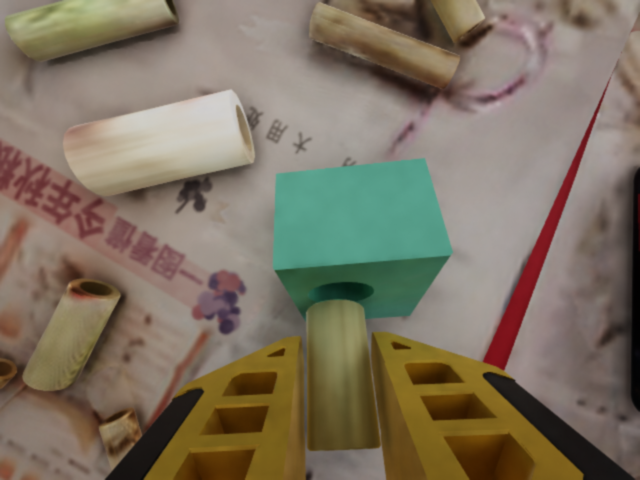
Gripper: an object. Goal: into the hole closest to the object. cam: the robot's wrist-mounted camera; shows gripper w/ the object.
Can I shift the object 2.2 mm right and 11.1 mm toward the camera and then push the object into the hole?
No. Swing the object's rear end 6 deg away from the camera, pivoting on its leading end. Then make that move, and push it straight in.
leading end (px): [335, 310]
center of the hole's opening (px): [340, 293]
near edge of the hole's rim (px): [340, 282]
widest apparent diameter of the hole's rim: 67 px
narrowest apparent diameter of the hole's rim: 21 px
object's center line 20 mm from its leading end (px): [339, 375]
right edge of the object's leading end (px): [363, 308]
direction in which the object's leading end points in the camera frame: [-0.03, -0.82, 0.57]
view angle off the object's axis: 69 deg
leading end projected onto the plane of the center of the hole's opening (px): [334, 304]
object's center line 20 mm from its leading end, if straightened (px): [339, 376]
